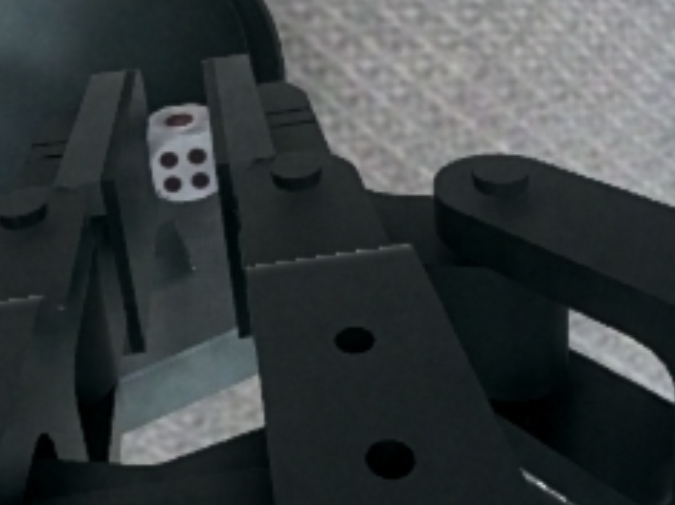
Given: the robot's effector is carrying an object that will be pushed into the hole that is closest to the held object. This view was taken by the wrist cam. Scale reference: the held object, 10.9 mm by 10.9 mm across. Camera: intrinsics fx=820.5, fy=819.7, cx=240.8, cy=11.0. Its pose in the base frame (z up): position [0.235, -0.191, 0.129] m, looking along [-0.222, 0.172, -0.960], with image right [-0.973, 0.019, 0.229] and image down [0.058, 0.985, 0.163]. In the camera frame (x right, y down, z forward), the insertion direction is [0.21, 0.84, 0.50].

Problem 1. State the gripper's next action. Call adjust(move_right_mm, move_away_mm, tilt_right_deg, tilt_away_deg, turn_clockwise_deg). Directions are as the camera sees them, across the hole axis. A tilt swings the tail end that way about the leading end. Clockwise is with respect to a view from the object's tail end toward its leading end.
adjust(-10.1, -2.1, -9, -8, -13)
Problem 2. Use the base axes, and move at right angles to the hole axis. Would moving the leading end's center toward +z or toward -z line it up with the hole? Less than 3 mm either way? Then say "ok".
ok
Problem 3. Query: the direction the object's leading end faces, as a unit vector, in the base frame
[-0.13, 0.98, -0.16]
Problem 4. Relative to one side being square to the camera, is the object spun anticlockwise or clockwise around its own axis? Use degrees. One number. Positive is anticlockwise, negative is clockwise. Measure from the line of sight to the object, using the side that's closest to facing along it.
-3
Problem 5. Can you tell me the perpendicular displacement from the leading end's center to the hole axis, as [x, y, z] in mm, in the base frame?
[9.5, 3.4, 2.0]
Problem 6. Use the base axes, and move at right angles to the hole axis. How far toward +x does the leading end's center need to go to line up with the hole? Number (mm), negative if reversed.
9.5
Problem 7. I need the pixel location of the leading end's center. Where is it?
(188, 182)
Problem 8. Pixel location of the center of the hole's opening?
(146, 259)
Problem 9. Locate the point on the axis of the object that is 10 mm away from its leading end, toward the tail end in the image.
(180, 125)
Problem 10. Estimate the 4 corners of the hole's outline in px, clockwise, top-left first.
(101, 247), (174, 218), (195, 272), (115, 305)
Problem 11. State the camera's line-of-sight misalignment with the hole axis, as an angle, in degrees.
46
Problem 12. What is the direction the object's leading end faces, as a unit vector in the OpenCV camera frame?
[0.11, 0.93, 0.35]
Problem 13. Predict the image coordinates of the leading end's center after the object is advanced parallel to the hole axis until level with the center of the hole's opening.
(203, 227)
